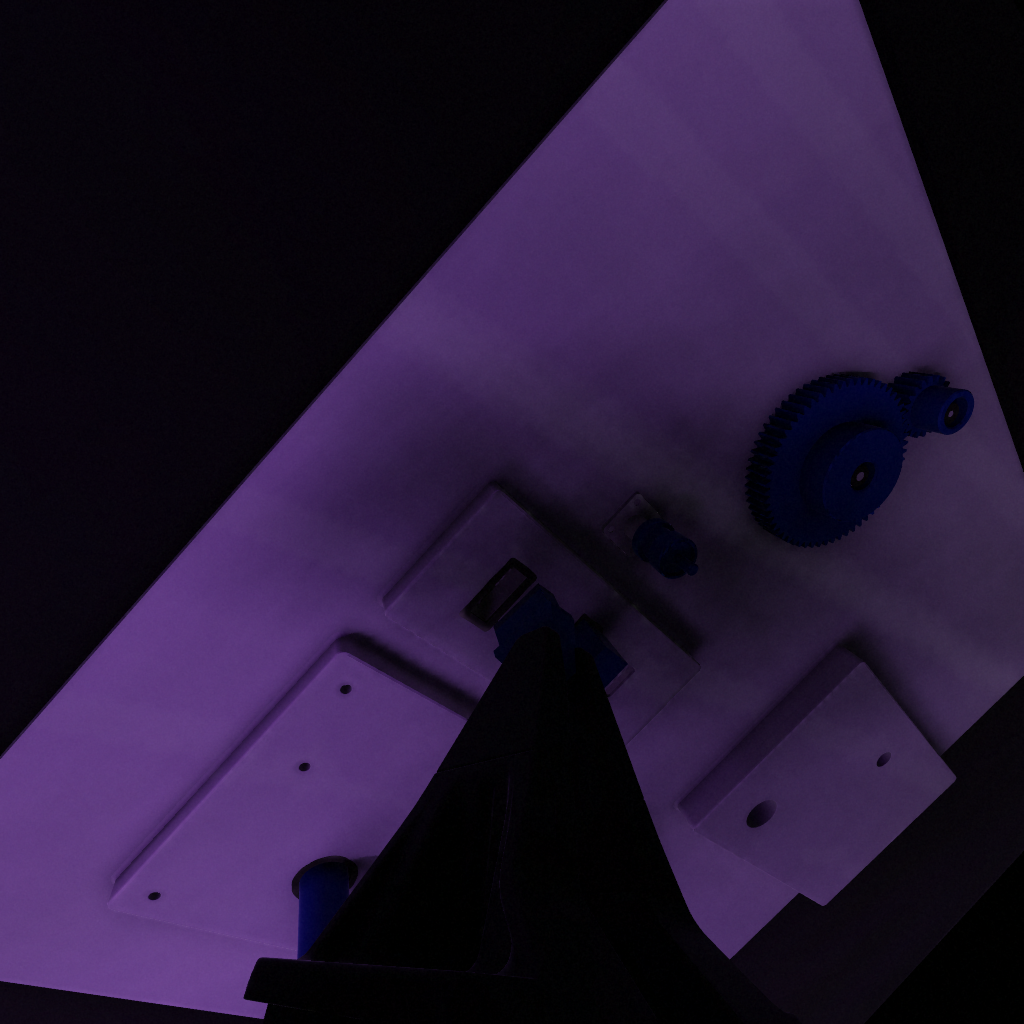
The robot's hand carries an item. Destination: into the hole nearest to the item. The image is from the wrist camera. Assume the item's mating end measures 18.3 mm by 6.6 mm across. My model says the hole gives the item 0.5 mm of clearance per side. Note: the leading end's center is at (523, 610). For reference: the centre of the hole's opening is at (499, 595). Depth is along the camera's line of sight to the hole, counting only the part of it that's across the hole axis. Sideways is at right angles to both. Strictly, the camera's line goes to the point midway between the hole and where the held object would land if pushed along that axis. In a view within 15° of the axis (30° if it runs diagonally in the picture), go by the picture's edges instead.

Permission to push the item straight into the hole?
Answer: Not yet. Swing the item's back end 7° to the right and 5° toward the viewer, pivoting on its leading end. Turn it 2° clockwise, as seen from its back end. Shift the item 4 mm to the left and 2 mm away from the viewer. Then slide it straight in.
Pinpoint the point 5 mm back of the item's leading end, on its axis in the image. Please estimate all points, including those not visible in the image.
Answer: (527, 621)
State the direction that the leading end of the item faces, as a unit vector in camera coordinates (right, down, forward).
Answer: [-0.24, -0.48, 0.84]
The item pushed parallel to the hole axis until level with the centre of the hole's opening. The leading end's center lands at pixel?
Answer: (506, 583)
